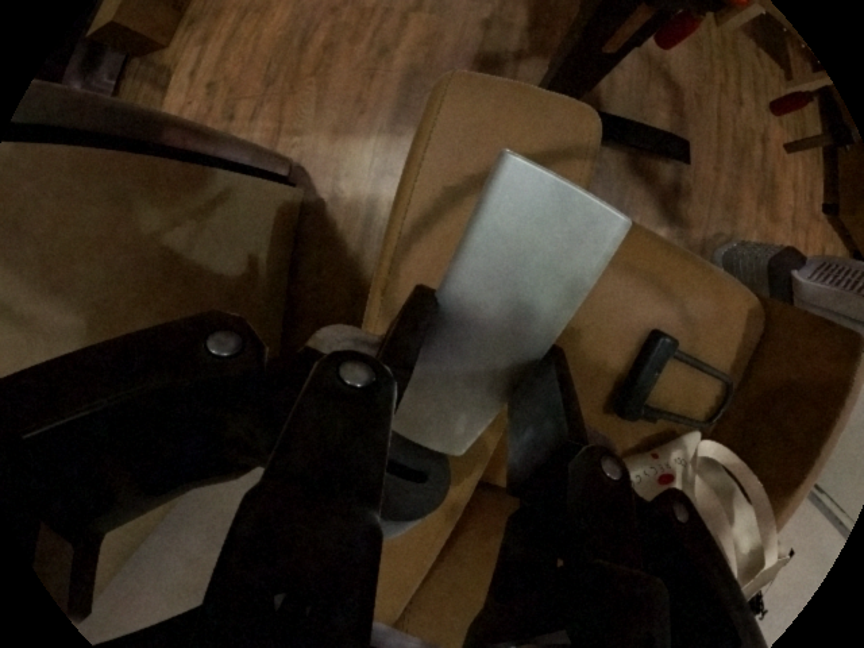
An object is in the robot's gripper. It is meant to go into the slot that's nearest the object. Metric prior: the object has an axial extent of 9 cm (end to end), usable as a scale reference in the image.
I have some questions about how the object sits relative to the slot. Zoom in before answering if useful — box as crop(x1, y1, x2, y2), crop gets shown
crop(260, 140, 700, 580)
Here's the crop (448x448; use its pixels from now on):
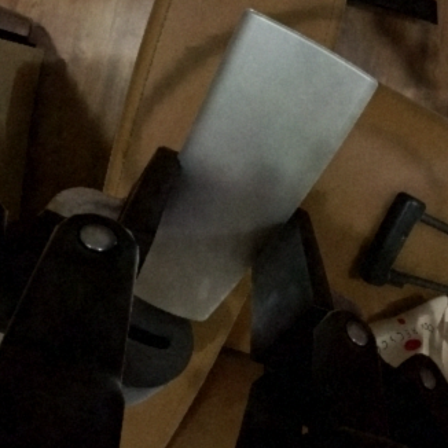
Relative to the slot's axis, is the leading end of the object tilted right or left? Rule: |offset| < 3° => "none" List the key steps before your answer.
Leading end at (165,299)
50 mm back along its center line: (232,191)
If it were straight, that would be at (238,196)
The difference has a component of 4.9 px left
At about 3.7 px/mm, that's 4.9 / 3.7 = 1.3 mm
Its tail end leans asin(1.3 / 50) = 1° that way, so its leading end points right
So: none
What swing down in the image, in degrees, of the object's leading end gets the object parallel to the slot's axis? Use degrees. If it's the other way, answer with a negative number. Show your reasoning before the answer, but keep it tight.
Leading end at (165,299)
50 mm back along its center line: (232,191)
If it were straight, that would be at (238,196)
The difference has a component of 3.4 px up in the image
At about 2.67 px/mm, that's 3.4 / 2.67 = 1.3 mm
Its tail end leans asin(1.3 / 50) = 1° that way, so its leading end points down in the image
So: -1
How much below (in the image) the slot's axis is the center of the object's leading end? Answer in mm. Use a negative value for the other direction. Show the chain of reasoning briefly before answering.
Leading end at (165,299), slot at (136,328)
Gap along the axis ≈ 30.7 mm
Pushed straight in, it lands at (138,334)
Its miss has a component of 5.0 px down in the image
Scale that way ≈ 2.1 px/mm
Offset = 5.0 / 2.1 = 2.4 mm
So: 2.4
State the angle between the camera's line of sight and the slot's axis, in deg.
30°
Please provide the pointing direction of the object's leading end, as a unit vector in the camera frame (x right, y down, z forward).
[-0.35, 0.75, 0.56]
